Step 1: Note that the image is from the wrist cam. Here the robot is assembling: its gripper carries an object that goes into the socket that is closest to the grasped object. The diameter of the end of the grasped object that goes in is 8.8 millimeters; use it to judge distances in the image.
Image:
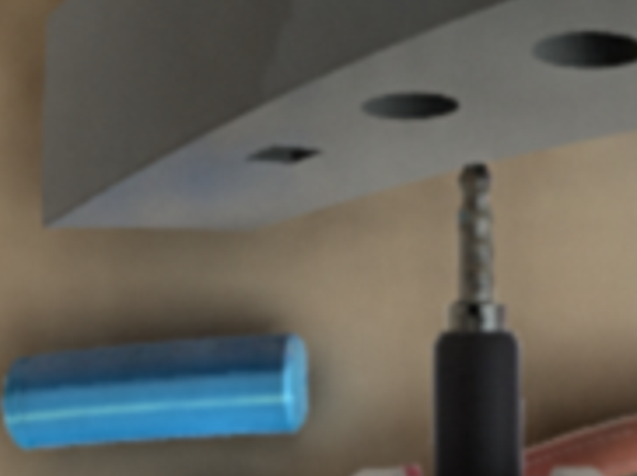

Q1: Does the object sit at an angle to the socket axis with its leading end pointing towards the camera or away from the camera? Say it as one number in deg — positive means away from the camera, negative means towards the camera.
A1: -4
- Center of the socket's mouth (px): [410, 106]
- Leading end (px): [475, 163]
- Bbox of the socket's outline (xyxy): [361, 92, 459, 119]
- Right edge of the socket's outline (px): [459, 105]
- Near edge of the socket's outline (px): [408, 92]
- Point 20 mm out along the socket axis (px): [412, 301]
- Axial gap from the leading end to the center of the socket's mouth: 5.8 mm
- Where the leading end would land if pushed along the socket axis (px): [474, 109]
